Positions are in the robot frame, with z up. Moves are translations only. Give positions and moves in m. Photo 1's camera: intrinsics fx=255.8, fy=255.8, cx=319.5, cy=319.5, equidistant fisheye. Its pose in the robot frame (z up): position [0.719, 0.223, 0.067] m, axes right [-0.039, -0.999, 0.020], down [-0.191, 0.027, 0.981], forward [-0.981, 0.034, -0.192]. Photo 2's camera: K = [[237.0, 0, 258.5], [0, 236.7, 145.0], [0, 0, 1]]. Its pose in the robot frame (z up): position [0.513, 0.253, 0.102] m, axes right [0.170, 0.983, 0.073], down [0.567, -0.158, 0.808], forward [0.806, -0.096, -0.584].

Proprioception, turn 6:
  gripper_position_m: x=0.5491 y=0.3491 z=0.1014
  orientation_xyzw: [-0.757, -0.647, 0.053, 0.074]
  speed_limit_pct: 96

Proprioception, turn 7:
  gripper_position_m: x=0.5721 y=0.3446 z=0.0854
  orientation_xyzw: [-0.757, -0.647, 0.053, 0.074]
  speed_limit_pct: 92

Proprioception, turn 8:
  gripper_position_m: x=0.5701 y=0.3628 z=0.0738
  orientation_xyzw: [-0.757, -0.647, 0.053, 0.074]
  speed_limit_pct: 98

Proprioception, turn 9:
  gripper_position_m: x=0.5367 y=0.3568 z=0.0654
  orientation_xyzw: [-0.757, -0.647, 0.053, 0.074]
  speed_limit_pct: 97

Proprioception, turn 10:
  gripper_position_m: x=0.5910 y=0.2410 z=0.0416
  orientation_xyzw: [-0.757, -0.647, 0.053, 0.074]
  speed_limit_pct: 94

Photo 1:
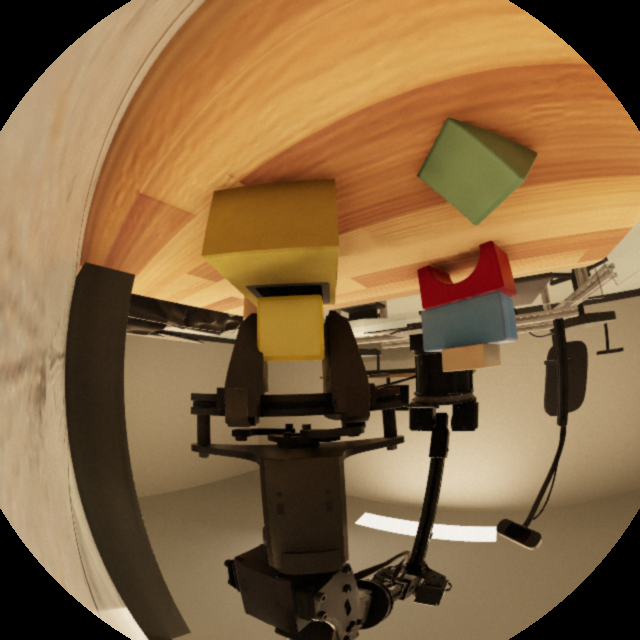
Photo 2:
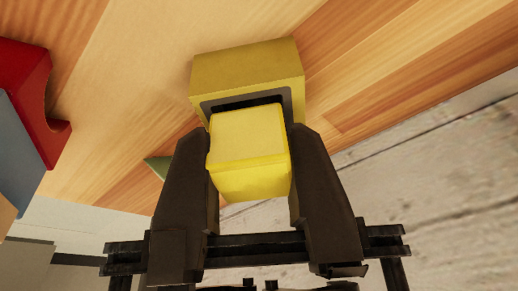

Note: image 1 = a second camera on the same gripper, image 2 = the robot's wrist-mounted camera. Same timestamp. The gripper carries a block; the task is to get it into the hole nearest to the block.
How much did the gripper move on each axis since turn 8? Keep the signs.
x=0.0209 y=-0.1218 z=-0.0322
